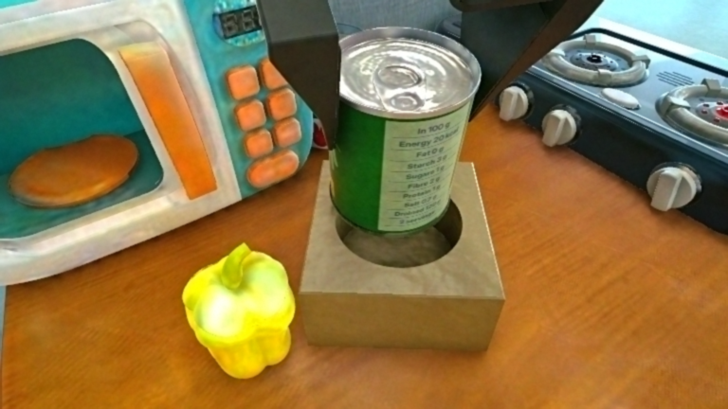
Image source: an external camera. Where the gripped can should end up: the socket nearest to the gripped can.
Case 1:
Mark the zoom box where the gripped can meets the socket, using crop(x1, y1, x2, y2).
crop(200, 10, 530, 340)
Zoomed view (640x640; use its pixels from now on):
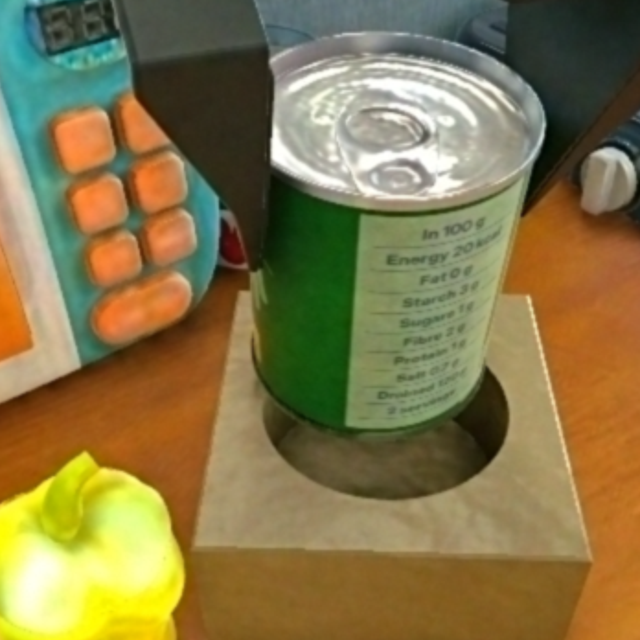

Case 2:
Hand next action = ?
Swing the gripped can's tail end 2.3° left and 6.2° farther from the camera, pivoting on its bottom. Move the gripped can 5.6 mm right and 16.1 mm closer to the camera. Then guide it straight in.

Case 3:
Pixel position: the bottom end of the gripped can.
(367, 348)

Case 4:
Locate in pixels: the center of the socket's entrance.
(384, 403)

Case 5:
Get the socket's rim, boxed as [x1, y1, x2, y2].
[262, 325, 508, 500]

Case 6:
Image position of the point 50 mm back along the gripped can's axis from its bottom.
(380, 212)

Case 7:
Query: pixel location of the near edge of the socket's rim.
(381, 499)

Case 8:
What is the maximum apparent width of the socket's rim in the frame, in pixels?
248 px

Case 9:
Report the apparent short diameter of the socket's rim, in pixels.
173 px

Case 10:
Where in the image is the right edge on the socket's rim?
(509, 409)

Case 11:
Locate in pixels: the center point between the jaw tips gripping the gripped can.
(380, 223)

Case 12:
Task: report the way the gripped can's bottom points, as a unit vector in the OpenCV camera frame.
[-0.02, 0.66, 0.75]

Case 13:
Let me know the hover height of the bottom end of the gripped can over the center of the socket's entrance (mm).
6.4 mm

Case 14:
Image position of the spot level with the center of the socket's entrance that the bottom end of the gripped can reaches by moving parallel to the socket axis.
(367, 365)
